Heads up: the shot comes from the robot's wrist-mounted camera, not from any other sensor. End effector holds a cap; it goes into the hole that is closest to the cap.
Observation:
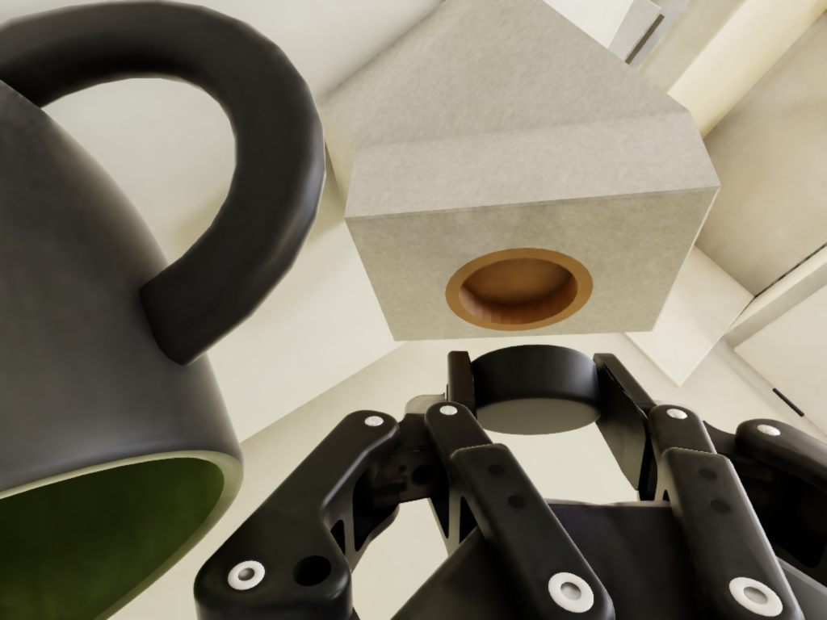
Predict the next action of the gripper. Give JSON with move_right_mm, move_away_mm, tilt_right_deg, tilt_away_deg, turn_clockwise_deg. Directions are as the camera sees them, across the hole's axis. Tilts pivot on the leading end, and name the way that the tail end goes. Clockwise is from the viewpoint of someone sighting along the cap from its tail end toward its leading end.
{"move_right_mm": -1.8, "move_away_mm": 0.3, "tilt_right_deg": 0, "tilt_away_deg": -4, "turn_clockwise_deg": 0}
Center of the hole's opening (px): (517, 294)
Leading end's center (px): (528, 369)
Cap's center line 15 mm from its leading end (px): (532, 412)
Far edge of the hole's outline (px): (519, 324)
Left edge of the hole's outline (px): (459, 299)
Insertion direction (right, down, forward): [0.05, -0.84, 0.54]
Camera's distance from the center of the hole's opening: 18.7 cm
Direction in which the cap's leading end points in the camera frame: [0.04, -0.87, 0.49]
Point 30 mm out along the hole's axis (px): (522, 366)
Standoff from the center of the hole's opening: 31 mm
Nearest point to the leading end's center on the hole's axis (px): (523, 370)
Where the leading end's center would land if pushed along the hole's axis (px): (522, 293)
